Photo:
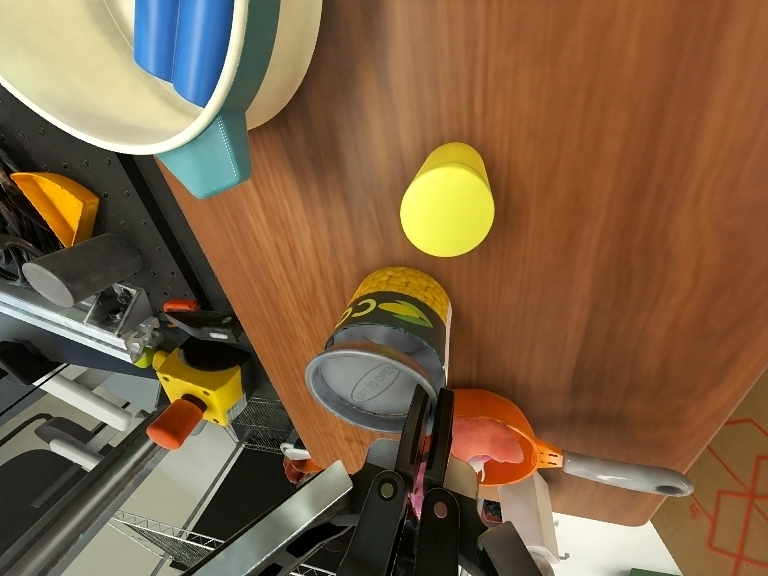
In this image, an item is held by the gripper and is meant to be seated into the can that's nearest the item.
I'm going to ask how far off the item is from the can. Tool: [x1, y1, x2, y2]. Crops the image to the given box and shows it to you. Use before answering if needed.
[280, 260, 510, 490]
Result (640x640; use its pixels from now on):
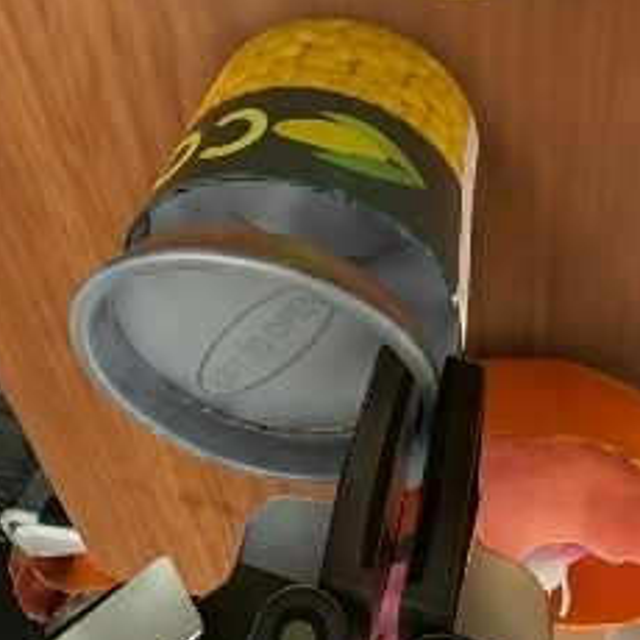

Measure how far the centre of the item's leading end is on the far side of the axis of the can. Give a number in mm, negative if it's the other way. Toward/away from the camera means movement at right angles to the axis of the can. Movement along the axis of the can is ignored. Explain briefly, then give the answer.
Leading end at [263, 336], can at [285, 311]
Gap along the axis ≈ 5.9 mm
Pushed straight in, it lands at [271, 310]
Its miss has a component of 3.8 px away from the camera
Scale that way ≈ 3.5 px/mm
Offset = 3.8 / 3.5 = 1.1 mm
Answer: +1.1

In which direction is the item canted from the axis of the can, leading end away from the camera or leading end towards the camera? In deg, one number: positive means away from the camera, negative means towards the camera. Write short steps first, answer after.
If it were straight, the item would be seen about 53° from end-on
It's seen about 59° from end-on
Its back end leans 59 - 53 = 6° away from the camera, so its leading end points towards the camera
Answer: -6
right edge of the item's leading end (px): [425, 388]
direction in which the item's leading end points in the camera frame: [0.23, -0.62, 0.75]
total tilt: 6°
